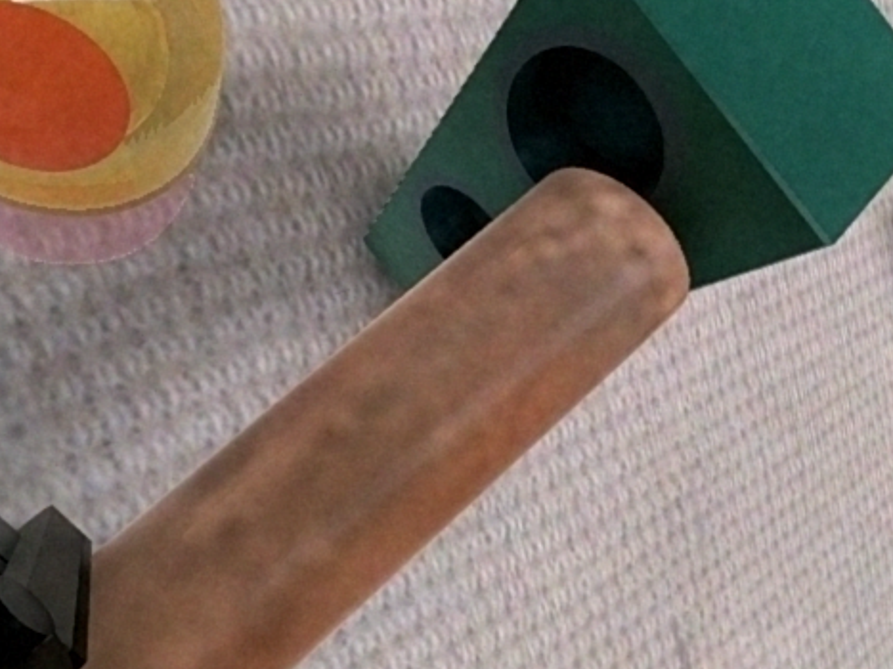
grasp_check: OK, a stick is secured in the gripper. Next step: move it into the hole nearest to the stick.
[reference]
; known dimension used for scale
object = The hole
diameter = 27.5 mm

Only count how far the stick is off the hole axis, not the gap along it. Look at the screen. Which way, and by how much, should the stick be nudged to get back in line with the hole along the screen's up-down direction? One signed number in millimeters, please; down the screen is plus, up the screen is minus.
-14.5 mm

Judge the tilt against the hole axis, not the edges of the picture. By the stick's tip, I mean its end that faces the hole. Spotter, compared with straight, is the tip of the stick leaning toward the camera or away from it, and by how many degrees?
Toward the camera, 9.3°

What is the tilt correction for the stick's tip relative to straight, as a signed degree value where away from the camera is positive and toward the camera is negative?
+9.3°

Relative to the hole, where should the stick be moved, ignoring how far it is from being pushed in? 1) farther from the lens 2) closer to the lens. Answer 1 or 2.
1

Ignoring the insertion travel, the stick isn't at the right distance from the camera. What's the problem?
It's too close to the camera.

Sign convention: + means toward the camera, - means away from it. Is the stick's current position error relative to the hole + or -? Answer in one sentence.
The error is +.
